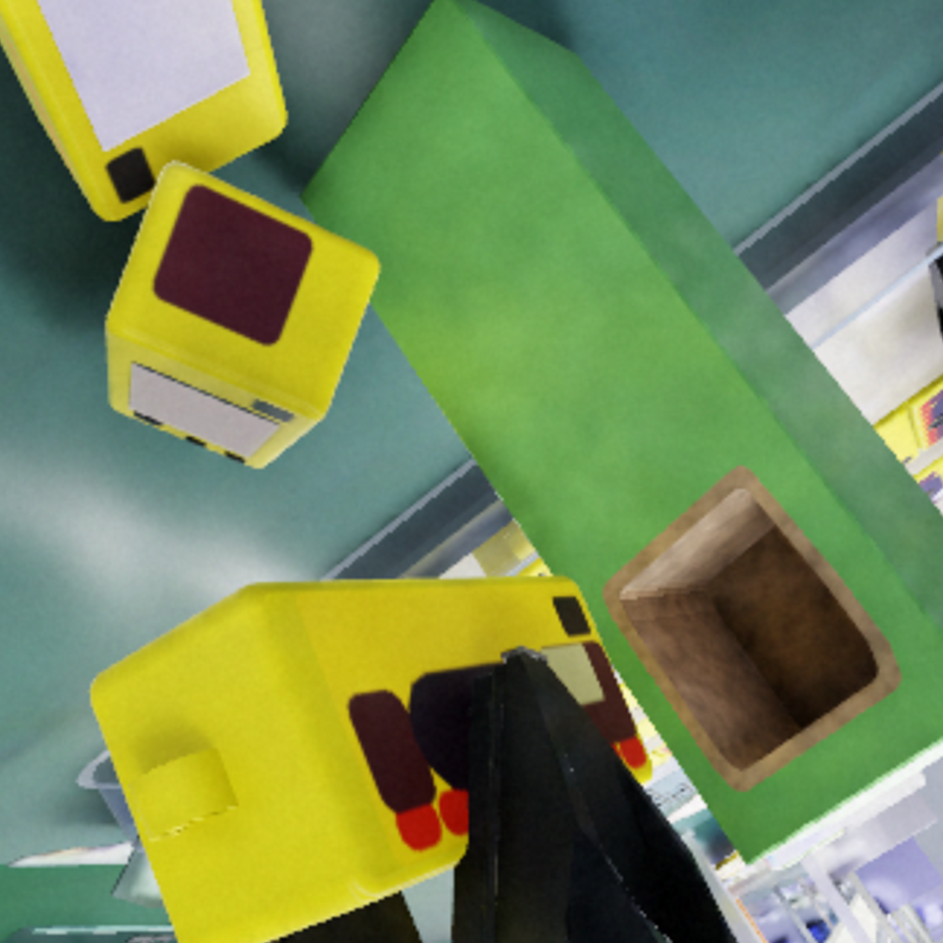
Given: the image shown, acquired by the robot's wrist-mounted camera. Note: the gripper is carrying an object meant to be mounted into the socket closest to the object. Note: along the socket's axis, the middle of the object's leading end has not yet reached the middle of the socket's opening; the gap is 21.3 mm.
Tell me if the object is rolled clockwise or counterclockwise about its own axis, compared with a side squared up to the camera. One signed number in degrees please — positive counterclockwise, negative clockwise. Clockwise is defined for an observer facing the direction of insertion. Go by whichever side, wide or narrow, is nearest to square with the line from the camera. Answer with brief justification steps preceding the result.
Across its leading end, its midline runs from (507, 608) to (588, 805)
Square to the camera, that would run from (523, 602) to (571, 810)
So it's rolled about 10° counterclockwise
So: 10

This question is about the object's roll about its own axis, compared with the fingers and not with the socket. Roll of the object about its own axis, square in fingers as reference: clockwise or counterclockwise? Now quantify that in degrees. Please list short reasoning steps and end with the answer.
Across its leading end, its midline runs from (507, 608) to (588, 805)
Square in the fingers, that would run from (511, 606) to (584, 807)
So it's rolled about 3° counterclockwise
So: 3 degrees counterclockwise

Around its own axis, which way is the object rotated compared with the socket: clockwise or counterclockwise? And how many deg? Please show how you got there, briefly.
Across its leading end, its midline runs from (507, 608) to (588, 805)
Matched to the socket, that would run from (489, 620) to (608, 794)
So it's rolled about 13° clockwise
So: 13 degrees clockwise

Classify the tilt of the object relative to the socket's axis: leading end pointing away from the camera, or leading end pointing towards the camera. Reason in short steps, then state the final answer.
If it were straight, the object would be seen about 34° from end-on
It's seen about 26° from end-on
Its tail end leans 34 - 26 = 8° towards the camera, so its leading end points away from the camera
So: away

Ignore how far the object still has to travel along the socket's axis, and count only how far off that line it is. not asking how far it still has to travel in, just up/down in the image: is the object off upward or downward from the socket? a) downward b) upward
a

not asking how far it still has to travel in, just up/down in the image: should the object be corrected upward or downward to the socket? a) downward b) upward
b

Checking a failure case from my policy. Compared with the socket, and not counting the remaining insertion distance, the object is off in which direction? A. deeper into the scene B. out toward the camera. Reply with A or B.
A

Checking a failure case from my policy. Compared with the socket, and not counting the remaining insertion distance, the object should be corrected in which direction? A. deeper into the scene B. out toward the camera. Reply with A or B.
B
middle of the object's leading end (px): (547, 706)
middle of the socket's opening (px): (741, 631)
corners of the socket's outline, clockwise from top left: (613, 597), (747, 479), (889, 670), (735, 777)
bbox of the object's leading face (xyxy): [442, 572, 662, 832]
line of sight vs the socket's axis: 25 degrees
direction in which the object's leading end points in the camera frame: [0.53, -0.10, 0.84]
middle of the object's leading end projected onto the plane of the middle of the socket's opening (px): (635, 686)
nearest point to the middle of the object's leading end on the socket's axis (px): (658, 645)
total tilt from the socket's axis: 8 degrees
